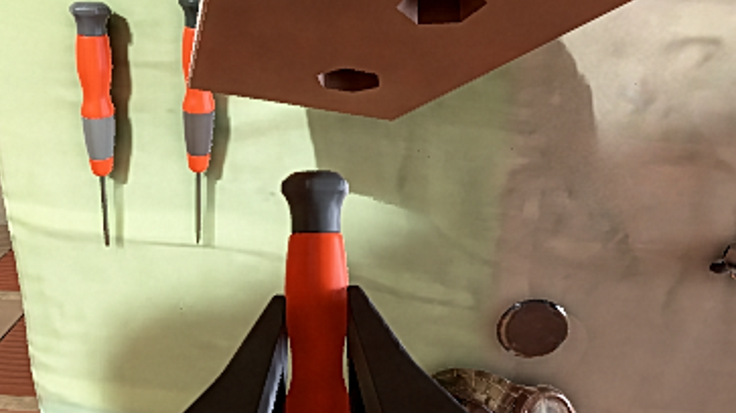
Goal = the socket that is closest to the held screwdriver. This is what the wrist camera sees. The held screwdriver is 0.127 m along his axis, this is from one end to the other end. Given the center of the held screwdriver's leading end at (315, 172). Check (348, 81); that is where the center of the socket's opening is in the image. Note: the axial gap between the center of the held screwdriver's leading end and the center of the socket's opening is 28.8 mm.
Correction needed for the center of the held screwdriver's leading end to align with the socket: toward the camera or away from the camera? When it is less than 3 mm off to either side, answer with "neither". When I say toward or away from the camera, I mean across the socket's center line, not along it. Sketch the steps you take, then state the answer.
Leading end at (315, 172), socket at (348, 81)
Gap along the axis ≈ 28.8 mm
Pushed straight in, it lands at (321, 66)
Its miss has a component of 13.7 px toward the camera
Scale that way ≈ 1.33 px/mm
Offset = 13.7 / 1.33 = 10.3 mm
So: Away
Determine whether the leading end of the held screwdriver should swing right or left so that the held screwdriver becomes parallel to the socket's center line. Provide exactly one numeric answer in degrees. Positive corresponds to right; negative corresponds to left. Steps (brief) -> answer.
Leading end at (315, 172)
30 mm back along its center line: (316, 302)
If it were straight, that would be at (306, 302)
The difference has a component of 9.6 px right
At about 4.34 px/mm, that's 9.6 / 4.34 = 2.2 mm
Its rear end leans asin(2.2 / 30) = 4° that way, so its leading end points left
So: 4
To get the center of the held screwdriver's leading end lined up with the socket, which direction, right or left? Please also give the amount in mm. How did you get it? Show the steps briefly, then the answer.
Leading end at (315, 172), socket at (348, 81)
Gap along the axis ≈ 28.8 mm
Pushed straight in, it lands at (321, 66)
Its miss has a component of 28.0 px left
Scale that way ≈ 3.58 px/mm
Offset = 28.0 / 3.58 = 7.8 mm
So: Right, 7.8 mm
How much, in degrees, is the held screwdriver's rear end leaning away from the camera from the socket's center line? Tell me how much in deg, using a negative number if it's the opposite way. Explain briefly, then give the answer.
If it were straight, the held screwdriver would be seen about 81° from end-on
It's seen about 81° from end-on
Its rear end leans 81 - 81 = 0°
So: 0
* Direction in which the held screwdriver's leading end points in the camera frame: [-0.01, -0.96, 0.29]
